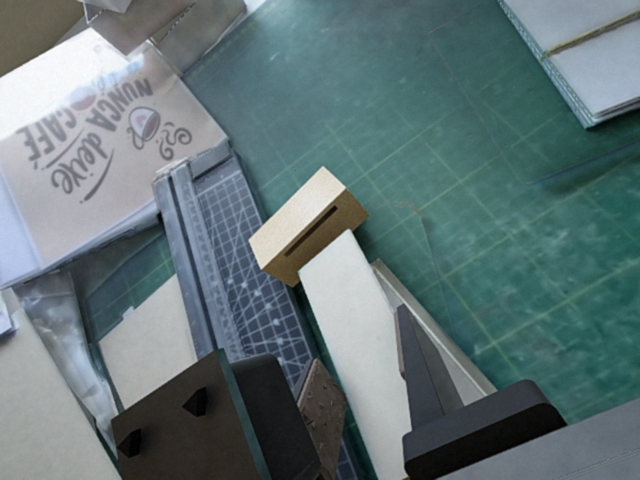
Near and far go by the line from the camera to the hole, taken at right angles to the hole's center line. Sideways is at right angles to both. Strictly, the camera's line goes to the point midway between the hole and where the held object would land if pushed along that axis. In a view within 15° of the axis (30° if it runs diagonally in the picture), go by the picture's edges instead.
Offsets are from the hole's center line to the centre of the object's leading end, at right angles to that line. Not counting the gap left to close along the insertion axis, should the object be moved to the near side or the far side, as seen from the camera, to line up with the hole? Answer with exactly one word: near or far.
near
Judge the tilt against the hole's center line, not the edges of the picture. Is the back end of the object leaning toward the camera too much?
No
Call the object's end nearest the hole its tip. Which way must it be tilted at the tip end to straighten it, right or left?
left
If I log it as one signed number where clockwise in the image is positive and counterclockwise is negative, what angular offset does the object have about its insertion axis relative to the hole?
-12°
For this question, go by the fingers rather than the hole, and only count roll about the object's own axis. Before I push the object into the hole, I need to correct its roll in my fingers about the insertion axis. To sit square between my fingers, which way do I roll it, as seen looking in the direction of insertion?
Clockwise
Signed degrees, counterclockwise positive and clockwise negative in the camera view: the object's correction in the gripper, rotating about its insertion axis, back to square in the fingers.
-11°
